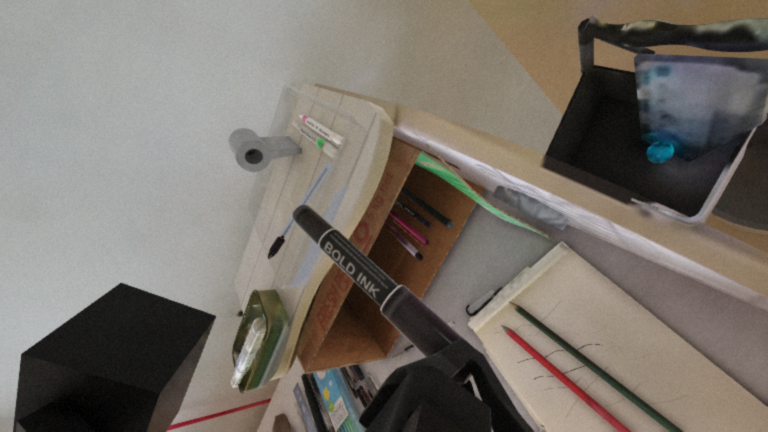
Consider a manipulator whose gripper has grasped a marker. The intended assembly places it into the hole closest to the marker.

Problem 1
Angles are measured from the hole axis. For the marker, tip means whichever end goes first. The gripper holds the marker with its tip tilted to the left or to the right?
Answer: The tip is tilted to the left.
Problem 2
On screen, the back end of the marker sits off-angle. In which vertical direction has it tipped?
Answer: Down
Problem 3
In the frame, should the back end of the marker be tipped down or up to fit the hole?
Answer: up
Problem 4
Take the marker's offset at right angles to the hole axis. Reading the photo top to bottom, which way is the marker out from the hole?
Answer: Toward the top
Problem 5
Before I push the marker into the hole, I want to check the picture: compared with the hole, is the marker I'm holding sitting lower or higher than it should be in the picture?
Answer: higher
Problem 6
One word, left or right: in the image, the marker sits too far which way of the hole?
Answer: right
